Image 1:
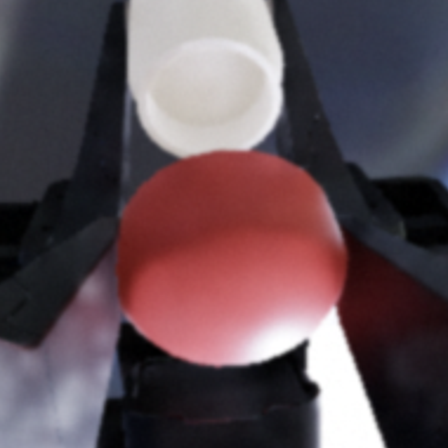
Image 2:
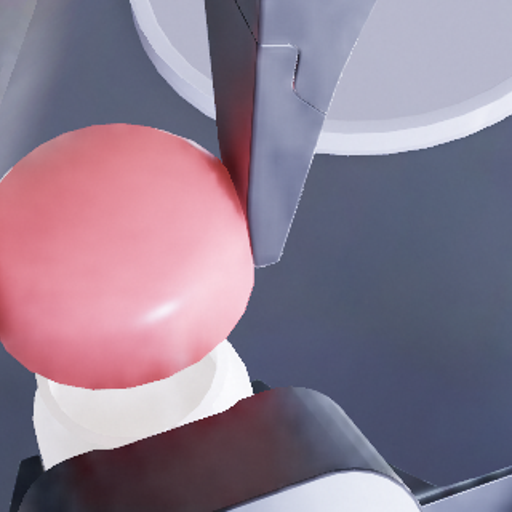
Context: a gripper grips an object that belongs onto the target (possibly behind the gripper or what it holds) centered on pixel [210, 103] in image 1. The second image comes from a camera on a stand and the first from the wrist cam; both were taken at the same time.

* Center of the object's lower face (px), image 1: (227, 241)
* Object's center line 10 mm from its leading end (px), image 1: (231, 278)
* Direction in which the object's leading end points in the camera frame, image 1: [-0.06, -0.57, 0.82]
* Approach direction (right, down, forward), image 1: [-0.06, -0.65, 0.76]
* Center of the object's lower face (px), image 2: (119, 278)
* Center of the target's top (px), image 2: (131, 361)
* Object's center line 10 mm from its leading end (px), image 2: (108, 236)
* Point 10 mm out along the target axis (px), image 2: (124, 330)
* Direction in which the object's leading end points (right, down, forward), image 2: [0.18, 0.69, 0.71]
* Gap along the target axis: 36.6 mm
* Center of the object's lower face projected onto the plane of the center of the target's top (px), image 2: (147, 396)
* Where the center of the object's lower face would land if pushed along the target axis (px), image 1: (212, 131)

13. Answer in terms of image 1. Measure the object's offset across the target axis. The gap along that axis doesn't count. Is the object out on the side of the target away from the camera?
Yes

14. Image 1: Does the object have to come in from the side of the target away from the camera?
Yes

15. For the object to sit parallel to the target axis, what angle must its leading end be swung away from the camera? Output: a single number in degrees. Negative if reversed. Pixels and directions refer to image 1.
-5.5

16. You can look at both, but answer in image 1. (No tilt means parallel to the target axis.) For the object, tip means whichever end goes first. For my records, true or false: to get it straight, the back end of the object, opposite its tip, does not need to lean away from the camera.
False

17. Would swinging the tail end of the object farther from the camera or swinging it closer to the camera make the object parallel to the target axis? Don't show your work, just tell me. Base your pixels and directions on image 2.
Closer

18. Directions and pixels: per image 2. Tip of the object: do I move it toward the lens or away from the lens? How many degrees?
Away from the lens, 5.5°
